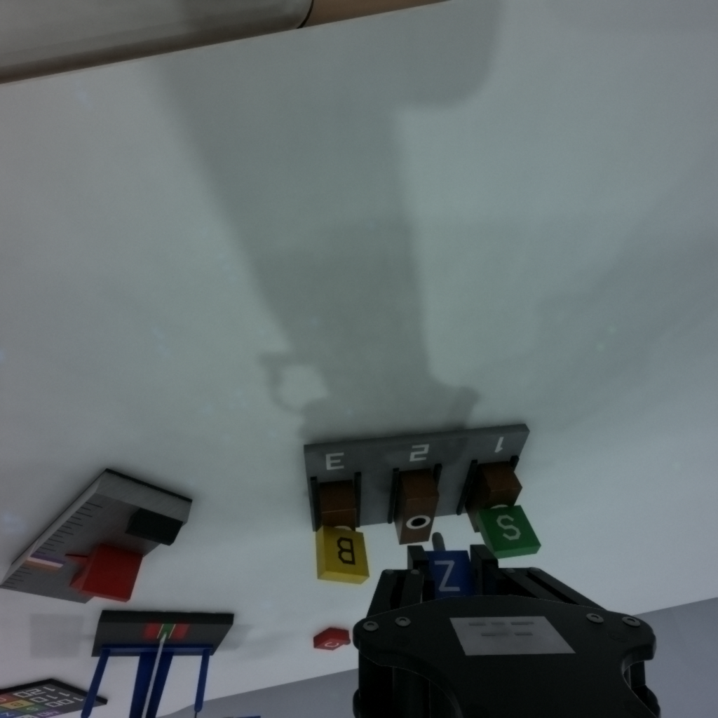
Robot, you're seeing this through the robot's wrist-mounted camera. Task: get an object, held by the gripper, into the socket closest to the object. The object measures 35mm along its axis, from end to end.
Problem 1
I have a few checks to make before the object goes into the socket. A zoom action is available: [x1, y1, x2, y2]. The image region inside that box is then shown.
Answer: [370, 480, 500, 610]
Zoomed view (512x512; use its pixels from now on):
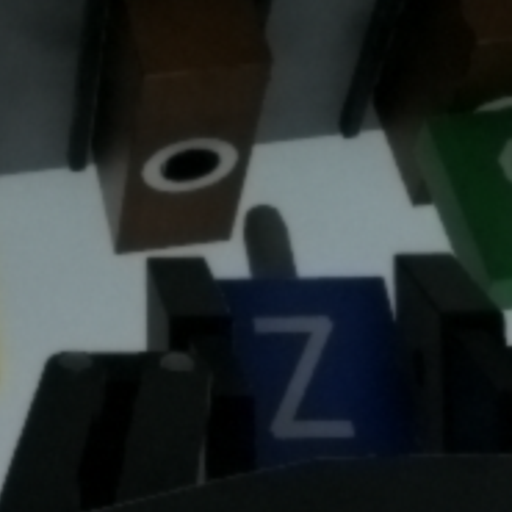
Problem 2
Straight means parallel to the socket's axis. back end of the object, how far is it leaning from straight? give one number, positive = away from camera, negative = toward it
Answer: -3.0°
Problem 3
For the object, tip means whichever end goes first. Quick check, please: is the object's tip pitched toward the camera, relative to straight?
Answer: No
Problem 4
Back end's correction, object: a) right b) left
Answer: a
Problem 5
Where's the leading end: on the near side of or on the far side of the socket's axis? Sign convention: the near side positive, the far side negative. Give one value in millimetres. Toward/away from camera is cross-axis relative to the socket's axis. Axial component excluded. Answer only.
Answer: 7
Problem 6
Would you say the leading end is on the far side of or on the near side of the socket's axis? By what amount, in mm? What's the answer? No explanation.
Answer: 7 mm to the near side
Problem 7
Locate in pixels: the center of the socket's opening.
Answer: (190, 165)
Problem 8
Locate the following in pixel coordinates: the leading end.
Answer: (261, 212)
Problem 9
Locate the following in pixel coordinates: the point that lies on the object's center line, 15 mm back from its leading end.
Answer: (283, 326)
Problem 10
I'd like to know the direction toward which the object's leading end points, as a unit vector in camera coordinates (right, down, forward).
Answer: [-0.02, -0.59, 0.81]
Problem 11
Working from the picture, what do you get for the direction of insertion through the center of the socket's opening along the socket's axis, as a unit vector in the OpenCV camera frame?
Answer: [-0.13, -0.60, 0.79]
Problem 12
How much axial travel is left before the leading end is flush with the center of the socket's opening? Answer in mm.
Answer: 13 mm
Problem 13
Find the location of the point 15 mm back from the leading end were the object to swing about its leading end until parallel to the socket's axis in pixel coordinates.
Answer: (296, 326)
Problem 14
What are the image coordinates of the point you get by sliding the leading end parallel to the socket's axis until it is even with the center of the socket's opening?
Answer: (235, 125)
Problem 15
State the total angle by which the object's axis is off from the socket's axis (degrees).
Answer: 6.6
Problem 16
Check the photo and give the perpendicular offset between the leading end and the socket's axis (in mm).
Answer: 11
